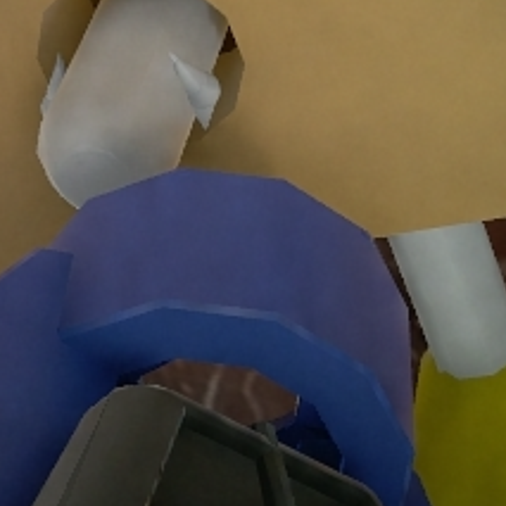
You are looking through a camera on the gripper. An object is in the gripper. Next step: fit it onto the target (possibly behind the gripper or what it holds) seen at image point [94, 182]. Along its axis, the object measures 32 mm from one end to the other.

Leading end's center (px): [214, 320]
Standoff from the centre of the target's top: 11.3 mm
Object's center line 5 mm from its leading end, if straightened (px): [197, 378]
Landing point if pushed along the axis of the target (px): [249, 203]

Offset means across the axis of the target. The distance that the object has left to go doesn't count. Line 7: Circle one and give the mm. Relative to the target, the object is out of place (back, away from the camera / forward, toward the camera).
Forward, toward the camera, 2.7 mm

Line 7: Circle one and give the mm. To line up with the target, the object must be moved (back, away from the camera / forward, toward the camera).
Back, away from the camera, 2.7 mm

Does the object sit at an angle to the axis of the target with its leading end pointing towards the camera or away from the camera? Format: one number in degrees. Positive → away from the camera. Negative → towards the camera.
4

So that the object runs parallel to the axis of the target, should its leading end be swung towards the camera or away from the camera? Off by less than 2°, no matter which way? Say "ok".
Towards

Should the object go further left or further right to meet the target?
left

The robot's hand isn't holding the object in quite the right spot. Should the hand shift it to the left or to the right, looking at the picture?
It should shift it to the left.
